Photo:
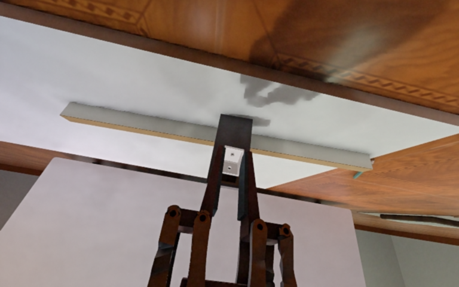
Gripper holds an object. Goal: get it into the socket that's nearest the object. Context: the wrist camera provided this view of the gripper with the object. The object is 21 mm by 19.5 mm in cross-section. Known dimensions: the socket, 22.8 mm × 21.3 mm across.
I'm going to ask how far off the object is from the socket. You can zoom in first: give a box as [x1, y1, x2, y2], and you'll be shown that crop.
[180, 150, 280, 250]
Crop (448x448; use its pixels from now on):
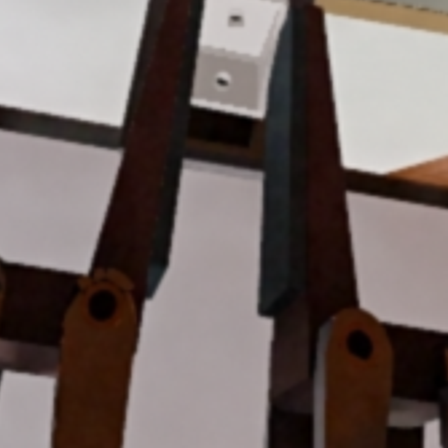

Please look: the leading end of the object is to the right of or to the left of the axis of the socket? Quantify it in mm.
2 mm left

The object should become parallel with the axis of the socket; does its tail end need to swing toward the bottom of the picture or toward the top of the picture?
down

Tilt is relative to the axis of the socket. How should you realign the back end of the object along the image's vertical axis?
Tilt it down

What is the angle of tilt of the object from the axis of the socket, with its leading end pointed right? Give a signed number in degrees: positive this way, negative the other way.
-9

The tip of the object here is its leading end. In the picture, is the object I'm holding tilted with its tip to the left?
Yes

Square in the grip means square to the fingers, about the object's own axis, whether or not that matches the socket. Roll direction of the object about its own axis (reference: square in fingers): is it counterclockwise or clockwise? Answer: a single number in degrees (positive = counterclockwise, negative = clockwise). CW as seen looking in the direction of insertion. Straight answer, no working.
0

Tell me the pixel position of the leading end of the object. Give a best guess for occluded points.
(221,78)

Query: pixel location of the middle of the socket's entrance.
(220,105)

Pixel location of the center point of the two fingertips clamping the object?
(238,28)

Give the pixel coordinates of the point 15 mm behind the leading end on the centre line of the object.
(236,37)

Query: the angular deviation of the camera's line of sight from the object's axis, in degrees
41

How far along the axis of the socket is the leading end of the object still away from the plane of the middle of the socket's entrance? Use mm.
Can't tell exactly when looking along the axis: about 20 to 40 mm. A look from the side would help.

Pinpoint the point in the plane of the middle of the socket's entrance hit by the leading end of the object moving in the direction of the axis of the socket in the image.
(213,103)
